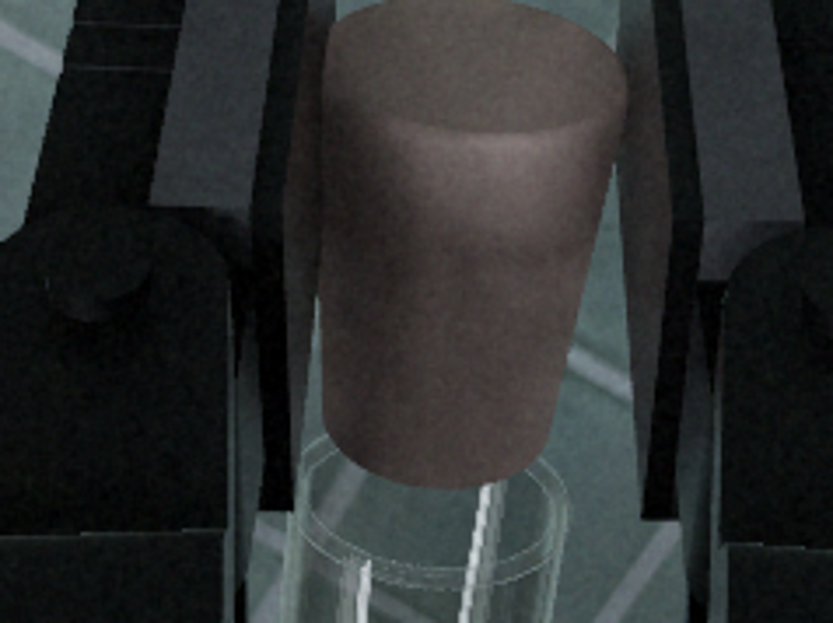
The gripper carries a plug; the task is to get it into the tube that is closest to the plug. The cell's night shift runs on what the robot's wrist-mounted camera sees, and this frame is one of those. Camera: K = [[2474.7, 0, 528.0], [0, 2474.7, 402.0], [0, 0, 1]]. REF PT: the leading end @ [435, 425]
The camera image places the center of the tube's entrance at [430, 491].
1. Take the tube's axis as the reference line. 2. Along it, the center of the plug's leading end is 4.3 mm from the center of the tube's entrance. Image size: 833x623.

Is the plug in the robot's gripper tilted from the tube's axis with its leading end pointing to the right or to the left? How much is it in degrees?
Right, 1.0°

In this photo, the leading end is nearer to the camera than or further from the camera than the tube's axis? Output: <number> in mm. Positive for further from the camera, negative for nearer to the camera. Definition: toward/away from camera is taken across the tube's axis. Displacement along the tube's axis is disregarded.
2

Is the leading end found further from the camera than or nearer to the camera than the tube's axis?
Further

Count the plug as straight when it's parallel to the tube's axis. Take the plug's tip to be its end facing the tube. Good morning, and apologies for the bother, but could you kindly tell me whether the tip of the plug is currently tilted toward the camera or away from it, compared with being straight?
Away

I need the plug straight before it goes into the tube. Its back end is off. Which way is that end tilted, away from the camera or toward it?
Toward the camera.

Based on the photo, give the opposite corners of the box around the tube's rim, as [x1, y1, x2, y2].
[306, 424, 553, 564]

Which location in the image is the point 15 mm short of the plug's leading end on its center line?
[455, 235]

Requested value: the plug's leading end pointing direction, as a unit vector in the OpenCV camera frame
[-0.11, 0.82, 0.57]

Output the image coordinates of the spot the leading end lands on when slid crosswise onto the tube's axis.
[437, 439]

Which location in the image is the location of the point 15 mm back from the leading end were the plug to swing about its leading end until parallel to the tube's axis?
[459, 230]

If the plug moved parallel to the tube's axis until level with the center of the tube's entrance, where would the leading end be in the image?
[428, 477]
